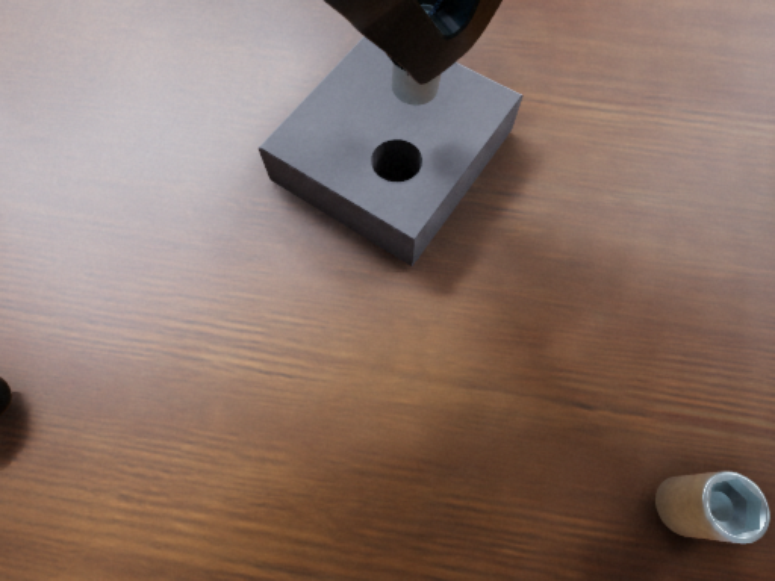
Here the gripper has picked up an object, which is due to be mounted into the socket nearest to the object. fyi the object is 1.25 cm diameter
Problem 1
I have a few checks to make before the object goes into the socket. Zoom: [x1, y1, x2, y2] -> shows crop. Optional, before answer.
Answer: [340, 40, 510, 210]
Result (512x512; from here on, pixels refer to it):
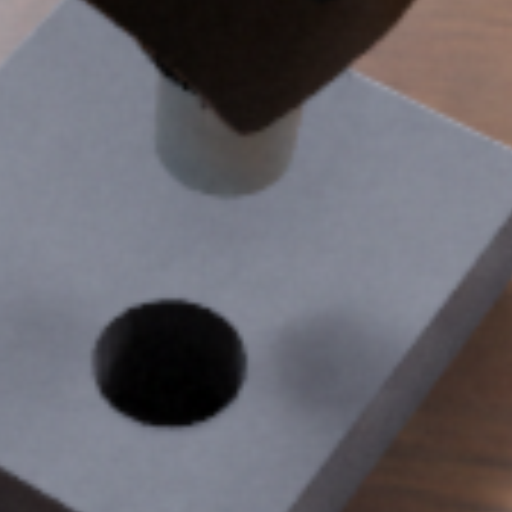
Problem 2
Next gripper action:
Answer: Tilt the object's top 3° left and 3° away from the camera, pivoting on its bottom. Move the object 4 mm left and 11 mm toward the camera. Then guide it straight in.
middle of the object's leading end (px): (223, 144)
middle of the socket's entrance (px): (169, 362)
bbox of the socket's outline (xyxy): [92, 300, 246, 427]
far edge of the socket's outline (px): (172, 299)
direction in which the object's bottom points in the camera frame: [-0.05, 0.33, 0.94]
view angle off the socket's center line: 37°
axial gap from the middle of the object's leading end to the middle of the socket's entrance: 16 mm
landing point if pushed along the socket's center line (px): (216, 268)
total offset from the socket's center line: 12 mm
